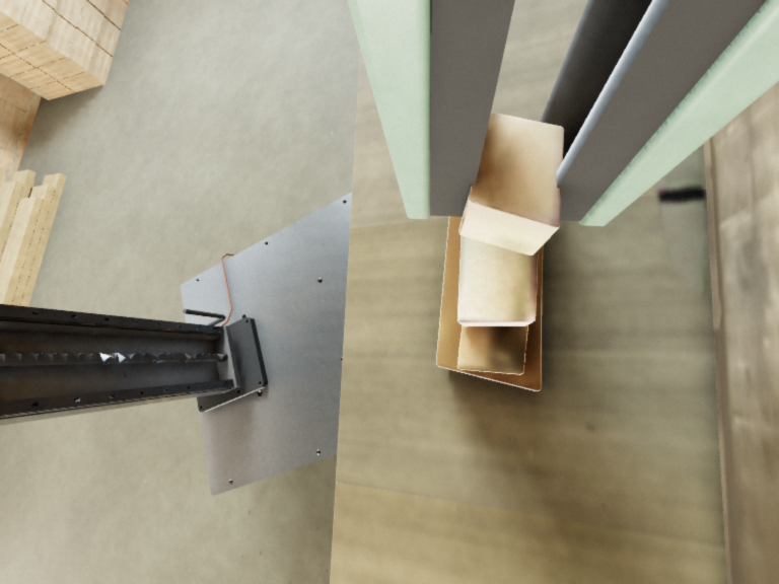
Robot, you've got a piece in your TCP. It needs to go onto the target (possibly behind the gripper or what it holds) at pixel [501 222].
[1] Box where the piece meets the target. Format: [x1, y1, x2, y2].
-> [400, 70, 710, 380]
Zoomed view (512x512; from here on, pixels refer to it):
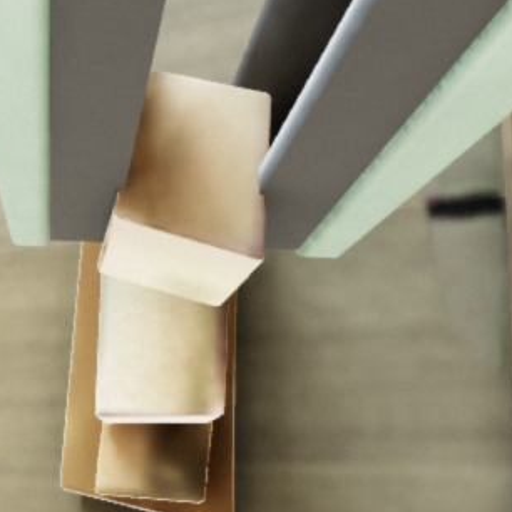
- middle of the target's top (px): (168, 251)
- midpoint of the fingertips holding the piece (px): (174, 158)
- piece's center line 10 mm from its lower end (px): (190, 169)
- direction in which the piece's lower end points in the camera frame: [0.12, 0.30, 0.95]
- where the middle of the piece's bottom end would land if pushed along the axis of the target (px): (167, 251)
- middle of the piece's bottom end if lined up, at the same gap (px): (170, 223)
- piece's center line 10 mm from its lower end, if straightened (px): (172, 180)

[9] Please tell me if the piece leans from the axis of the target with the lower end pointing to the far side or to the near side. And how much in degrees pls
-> near side, 8 deg

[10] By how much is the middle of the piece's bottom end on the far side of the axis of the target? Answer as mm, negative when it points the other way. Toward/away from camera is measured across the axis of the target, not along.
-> 0.1

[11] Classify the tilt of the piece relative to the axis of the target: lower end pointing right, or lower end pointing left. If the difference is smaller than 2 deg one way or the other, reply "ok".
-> left

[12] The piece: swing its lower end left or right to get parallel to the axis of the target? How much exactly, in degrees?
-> right, 10 deg
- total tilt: 13 deg
